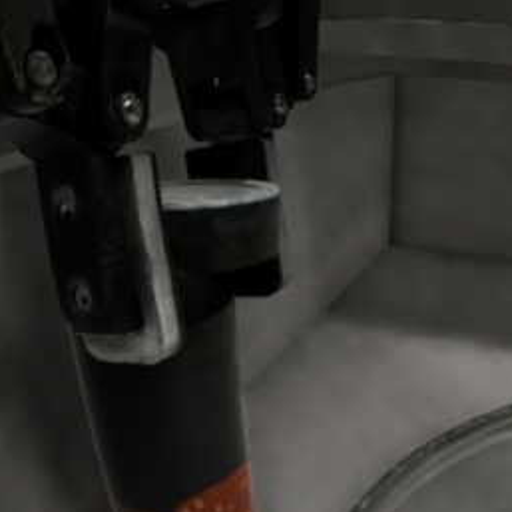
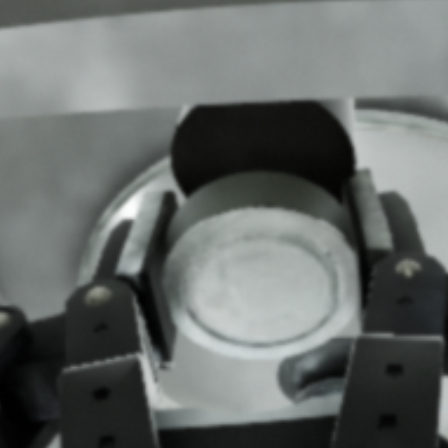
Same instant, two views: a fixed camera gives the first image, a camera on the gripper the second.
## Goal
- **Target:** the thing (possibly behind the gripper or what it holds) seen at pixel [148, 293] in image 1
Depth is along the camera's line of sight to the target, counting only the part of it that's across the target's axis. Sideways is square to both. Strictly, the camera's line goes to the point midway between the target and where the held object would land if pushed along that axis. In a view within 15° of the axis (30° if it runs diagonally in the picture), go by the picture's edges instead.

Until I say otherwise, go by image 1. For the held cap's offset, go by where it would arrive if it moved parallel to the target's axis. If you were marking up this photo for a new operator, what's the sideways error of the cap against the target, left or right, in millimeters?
Right, 9.6 mm
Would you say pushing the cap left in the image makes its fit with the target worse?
No
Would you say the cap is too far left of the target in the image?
No
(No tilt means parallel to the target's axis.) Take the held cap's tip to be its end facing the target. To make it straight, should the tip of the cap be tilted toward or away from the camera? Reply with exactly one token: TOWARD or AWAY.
AWAY
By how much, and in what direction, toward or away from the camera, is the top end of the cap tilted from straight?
8° away from the camera
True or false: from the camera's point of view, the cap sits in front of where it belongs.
True
